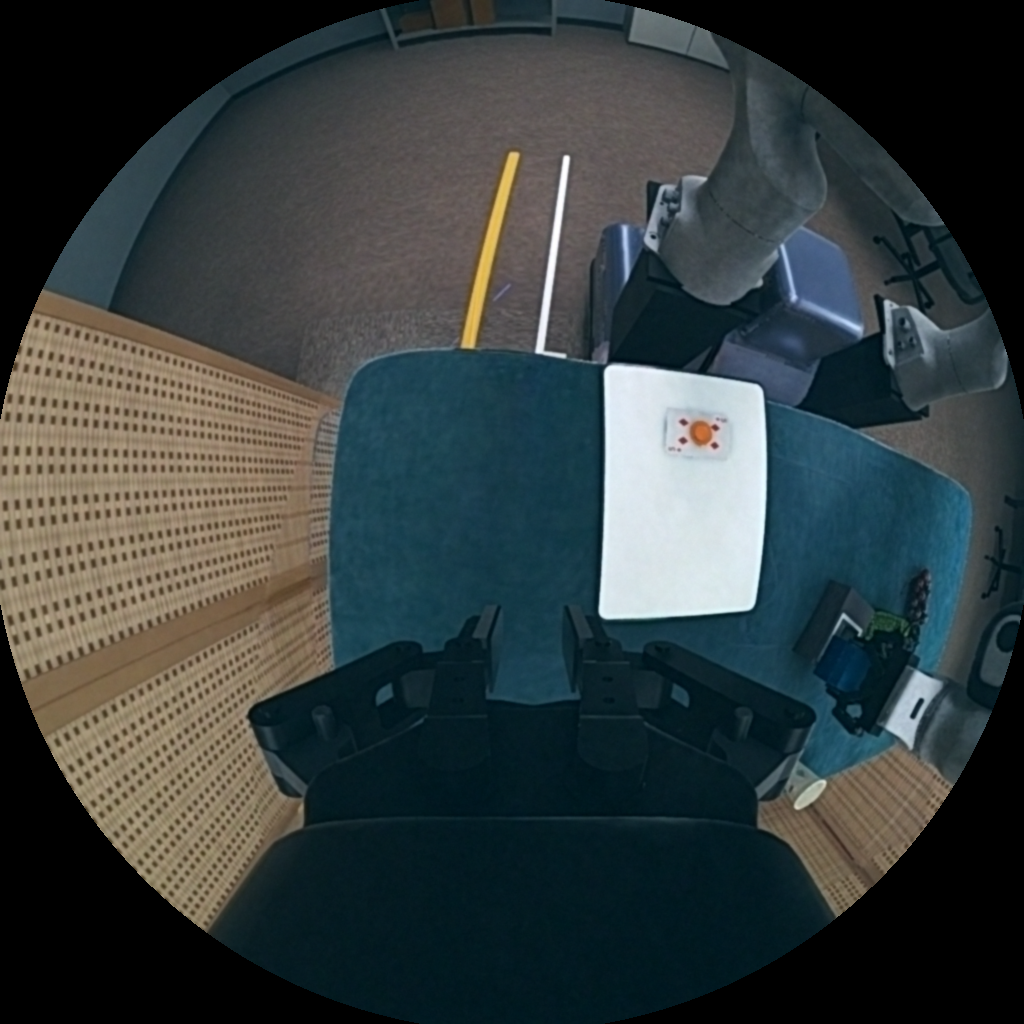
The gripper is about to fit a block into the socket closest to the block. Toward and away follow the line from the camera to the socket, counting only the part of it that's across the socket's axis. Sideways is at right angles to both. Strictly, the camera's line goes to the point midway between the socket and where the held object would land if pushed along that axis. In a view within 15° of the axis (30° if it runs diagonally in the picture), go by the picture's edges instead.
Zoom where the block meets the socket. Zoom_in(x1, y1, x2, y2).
zoom_in(740, 600, 880, 740)
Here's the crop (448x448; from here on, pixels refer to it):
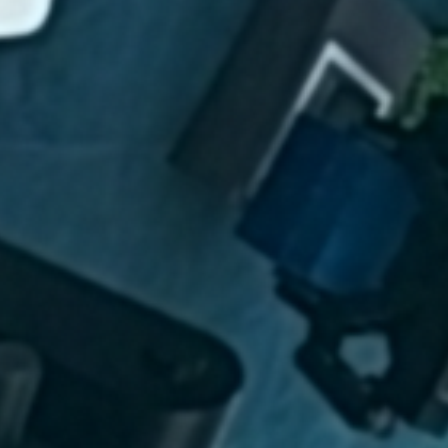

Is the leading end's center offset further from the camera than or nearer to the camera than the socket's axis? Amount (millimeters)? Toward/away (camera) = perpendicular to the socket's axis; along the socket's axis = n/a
Unclear from this view: probably between 15.0 mm nearer and 1.0 mm nearer. A closer look or another angle would help.

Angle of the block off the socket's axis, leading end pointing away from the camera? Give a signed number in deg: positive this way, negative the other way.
+8

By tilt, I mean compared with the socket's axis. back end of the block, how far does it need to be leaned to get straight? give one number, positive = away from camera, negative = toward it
+8°

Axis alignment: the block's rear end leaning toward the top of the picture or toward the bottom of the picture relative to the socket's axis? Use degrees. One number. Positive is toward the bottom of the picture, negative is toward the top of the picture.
-2

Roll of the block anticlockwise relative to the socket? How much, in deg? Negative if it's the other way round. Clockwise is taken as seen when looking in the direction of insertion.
+3
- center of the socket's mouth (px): (323, 144)
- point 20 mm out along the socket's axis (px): (350, 159)
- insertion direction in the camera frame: [0.05, -0.08, 1.00]
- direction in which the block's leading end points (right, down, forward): [0.16, 0.02, 0.99]
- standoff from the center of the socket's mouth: 7.8 mm
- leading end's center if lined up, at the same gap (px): (333, 150)
